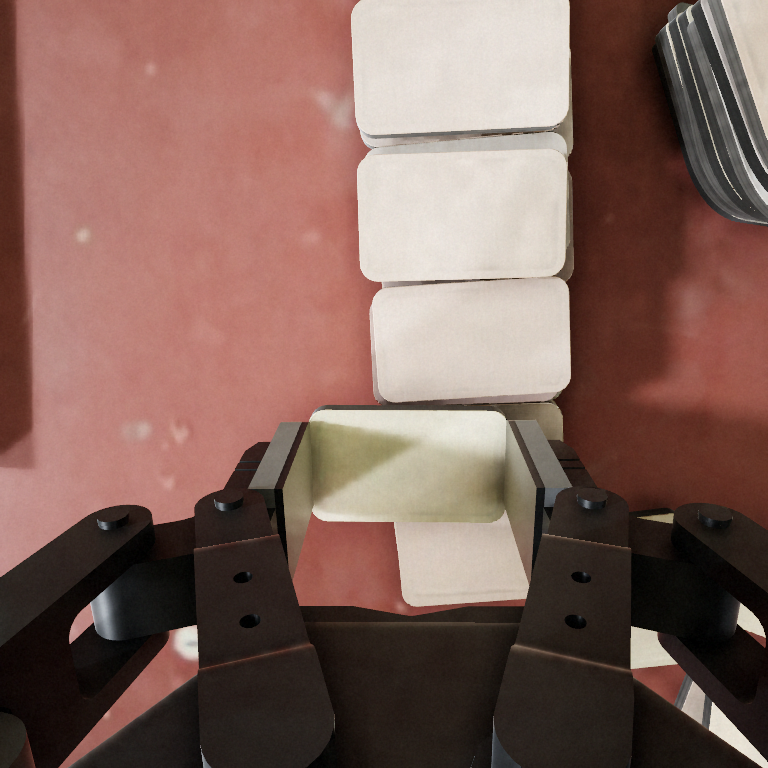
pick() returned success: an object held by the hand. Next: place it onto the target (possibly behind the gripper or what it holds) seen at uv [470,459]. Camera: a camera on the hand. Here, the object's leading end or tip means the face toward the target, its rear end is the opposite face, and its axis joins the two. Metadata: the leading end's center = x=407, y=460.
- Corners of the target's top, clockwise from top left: x=375, y=408, x=563, y=401, x=563, y=509, x=380, y=514
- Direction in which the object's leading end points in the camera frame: [0.03, -0.23, 0.97]
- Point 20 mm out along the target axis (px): x=479, y=484
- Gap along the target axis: 9 mm
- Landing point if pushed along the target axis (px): x=407, y=451
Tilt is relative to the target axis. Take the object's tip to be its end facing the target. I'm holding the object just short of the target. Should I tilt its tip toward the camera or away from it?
Away from the camera.
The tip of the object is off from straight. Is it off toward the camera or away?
toward
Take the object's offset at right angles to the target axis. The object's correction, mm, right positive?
16 mm
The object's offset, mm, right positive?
-16 mm
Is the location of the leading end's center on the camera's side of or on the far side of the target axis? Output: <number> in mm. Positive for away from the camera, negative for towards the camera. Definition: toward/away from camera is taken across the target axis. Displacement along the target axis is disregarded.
-5
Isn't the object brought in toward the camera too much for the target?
Yes
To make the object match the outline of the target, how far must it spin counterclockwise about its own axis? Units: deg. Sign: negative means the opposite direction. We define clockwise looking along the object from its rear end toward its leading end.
2.5
